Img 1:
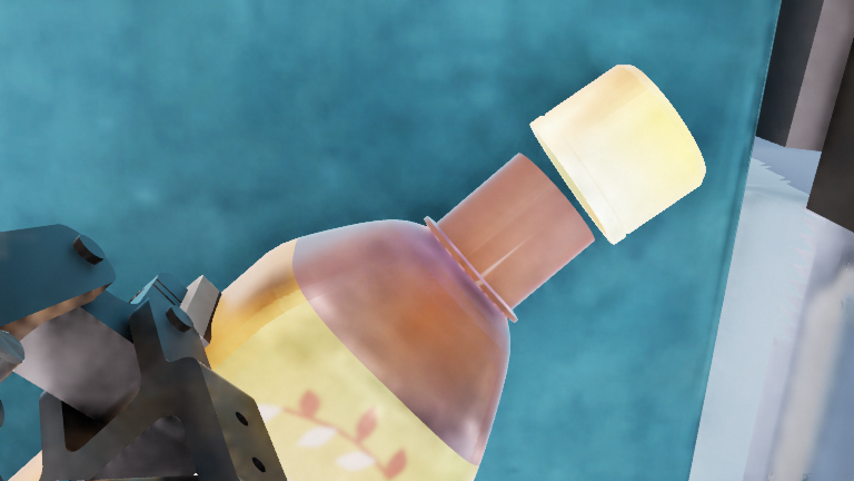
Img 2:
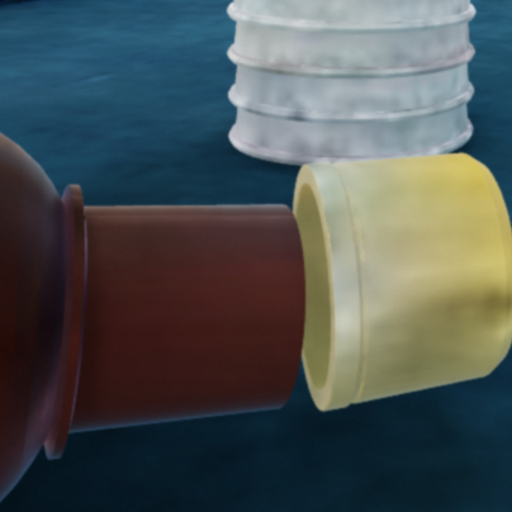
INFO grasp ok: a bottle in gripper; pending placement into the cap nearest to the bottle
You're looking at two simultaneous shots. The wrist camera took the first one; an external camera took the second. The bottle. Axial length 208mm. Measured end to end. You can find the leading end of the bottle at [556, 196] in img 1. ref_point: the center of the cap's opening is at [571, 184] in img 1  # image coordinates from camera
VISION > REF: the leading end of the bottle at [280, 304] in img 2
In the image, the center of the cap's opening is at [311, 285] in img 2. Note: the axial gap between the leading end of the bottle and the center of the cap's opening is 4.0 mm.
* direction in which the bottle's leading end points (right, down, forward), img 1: [0.75, -0.66, -0.05]
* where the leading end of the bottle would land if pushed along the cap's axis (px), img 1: [571, 185]
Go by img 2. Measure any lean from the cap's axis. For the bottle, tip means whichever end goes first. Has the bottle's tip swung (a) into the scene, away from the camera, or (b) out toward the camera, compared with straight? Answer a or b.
a
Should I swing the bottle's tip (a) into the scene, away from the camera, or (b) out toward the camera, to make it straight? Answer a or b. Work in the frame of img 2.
b
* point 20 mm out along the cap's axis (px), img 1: [493, 237]
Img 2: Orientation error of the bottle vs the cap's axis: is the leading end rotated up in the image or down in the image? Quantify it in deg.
5° down
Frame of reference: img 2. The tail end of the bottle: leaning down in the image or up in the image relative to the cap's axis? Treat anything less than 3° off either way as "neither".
up
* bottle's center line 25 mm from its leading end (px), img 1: [468, 272]
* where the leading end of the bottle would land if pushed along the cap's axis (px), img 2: [312, 299]
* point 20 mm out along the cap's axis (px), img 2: [139, 309]
